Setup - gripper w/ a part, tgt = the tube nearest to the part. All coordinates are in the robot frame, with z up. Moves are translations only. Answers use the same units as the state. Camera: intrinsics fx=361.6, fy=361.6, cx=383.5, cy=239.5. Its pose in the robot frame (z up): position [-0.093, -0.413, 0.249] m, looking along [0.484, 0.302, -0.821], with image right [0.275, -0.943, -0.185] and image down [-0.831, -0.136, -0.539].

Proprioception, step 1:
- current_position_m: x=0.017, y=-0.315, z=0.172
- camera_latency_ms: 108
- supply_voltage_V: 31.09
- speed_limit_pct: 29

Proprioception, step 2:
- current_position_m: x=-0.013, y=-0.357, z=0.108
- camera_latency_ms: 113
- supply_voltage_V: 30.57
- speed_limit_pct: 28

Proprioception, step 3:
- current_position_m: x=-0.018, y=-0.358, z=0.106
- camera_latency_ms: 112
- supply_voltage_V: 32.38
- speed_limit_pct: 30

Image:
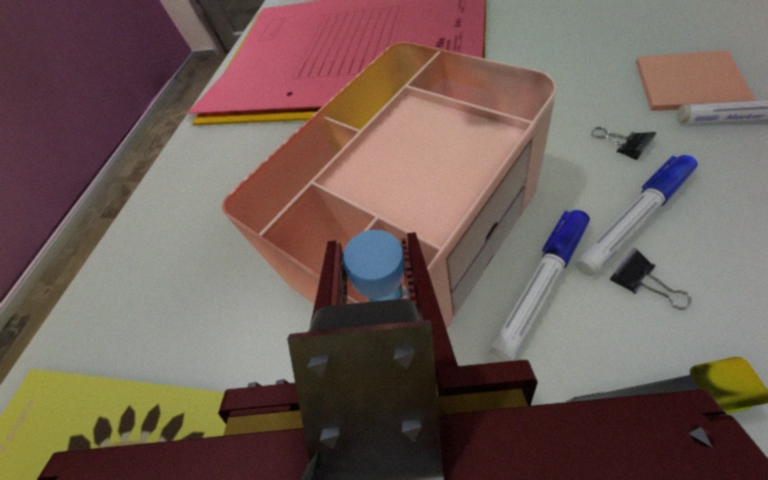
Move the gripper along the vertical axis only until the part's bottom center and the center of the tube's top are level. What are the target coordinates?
x=-0.018, y=-0.358, z=0.081

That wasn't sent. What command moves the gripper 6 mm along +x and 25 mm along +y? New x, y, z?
x=-0.012, y=-0.333, z=0.106

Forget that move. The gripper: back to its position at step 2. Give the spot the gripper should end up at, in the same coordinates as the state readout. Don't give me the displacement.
x=-0.013, y=-0.357, z=0.108
